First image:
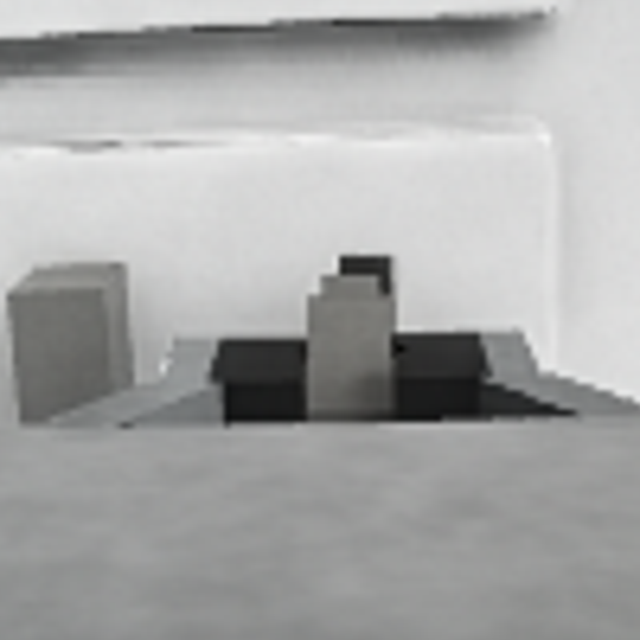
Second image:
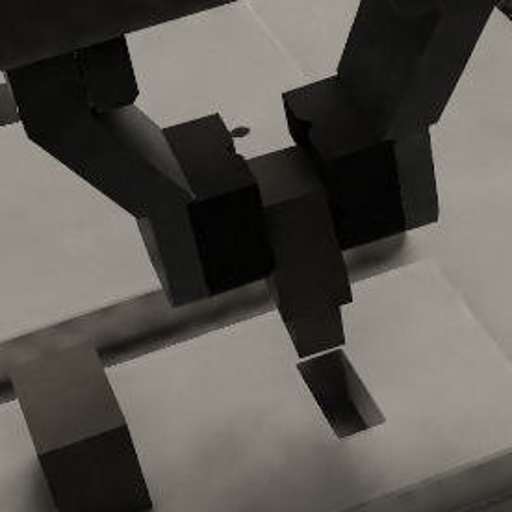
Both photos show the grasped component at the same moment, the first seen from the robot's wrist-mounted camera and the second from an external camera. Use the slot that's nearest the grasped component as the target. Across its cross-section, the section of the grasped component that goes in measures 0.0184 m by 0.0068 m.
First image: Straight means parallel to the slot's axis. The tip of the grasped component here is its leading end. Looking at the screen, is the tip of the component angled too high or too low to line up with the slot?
Too high

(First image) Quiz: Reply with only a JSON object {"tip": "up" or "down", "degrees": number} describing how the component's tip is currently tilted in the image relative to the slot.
{"tip": "up", "degrees": 10}

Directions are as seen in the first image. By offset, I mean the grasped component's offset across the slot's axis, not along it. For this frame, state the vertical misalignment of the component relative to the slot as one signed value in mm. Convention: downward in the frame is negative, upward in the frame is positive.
+2 mm

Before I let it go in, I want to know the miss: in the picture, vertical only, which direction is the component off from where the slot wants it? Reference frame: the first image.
Up

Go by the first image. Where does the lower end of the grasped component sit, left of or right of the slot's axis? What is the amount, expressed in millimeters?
left, 2 mm

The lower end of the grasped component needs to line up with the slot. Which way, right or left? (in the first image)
right

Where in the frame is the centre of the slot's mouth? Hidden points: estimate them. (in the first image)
(367, 326)

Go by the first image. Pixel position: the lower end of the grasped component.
(349, 345)

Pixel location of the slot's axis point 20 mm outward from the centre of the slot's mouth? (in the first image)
(371, 368)

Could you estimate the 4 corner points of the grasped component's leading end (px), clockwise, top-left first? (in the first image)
(321, 274), (379, 274), (376, 411), (322, 411)

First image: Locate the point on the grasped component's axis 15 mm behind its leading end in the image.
(351, 403)

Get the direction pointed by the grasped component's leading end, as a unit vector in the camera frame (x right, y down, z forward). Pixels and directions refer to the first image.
[-0.01, -0.35, 0.94]

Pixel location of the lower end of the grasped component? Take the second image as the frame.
(302, 307)

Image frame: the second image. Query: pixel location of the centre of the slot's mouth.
(339, 392)

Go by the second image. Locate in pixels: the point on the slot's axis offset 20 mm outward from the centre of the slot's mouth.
(317, 285)

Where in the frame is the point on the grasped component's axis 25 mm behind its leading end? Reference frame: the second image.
(280, 178)

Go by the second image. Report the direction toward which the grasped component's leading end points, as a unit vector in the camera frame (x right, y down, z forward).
[0.06, 0.66, 0.75]

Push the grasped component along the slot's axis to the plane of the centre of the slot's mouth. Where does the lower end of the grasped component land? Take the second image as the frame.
(320, 390)

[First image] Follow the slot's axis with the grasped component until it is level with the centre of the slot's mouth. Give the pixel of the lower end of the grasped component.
(348, 314)
